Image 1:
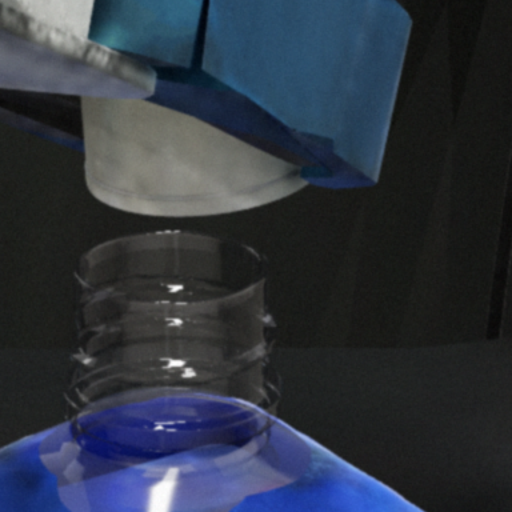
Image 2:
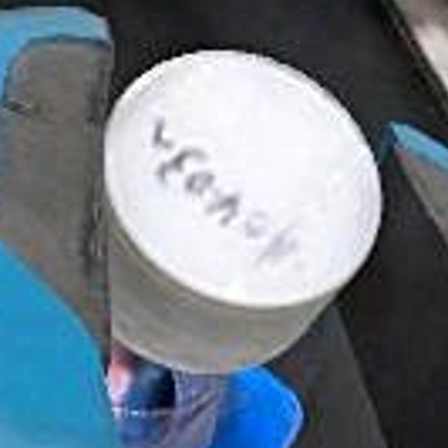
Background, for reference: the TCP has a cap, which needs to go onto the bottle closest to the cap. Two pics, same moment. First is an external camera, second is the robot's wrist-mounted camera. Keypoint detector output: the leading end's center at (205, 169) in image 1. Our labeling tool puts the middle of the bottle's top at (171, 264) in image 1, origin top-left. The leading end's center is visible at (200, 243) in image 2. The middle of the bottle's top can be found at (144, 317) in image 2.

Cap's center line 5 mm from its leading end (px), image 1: (202, 142)
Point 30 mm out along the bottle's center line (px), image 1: (169, 98)
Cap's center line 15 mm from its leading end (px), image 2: (229, 198)
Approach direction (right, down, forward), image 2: [-0.35, 0.51, 0.79]
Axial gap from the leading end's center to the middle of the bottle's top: 15.7 mm
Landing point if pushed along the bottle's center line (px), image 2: (168, 286)
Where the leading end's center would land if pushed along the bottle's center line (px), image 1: (206, 255)

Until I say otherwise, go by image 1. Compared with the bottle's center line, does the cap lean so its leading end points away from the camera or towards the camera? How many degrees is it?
1 degree away

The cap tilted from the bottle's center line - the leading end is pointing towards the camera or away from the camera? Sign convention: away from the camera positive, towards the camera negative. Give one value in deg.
1

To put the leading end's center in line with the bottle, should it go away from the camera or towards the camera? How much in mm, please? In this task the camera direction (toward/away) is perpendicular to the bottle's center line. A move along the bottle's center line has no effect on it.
4.1 mm towards

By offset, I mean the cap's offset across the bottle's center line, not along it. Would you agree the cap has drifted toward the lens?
No

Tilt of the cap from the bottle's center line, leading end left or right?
Right

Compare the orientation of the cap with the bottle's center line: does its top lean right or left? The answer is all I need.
Left

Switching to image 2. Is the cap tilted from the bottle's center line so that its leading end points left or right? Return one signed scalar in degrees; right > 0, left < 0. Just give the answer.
5

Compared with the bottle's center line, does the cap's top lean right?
No
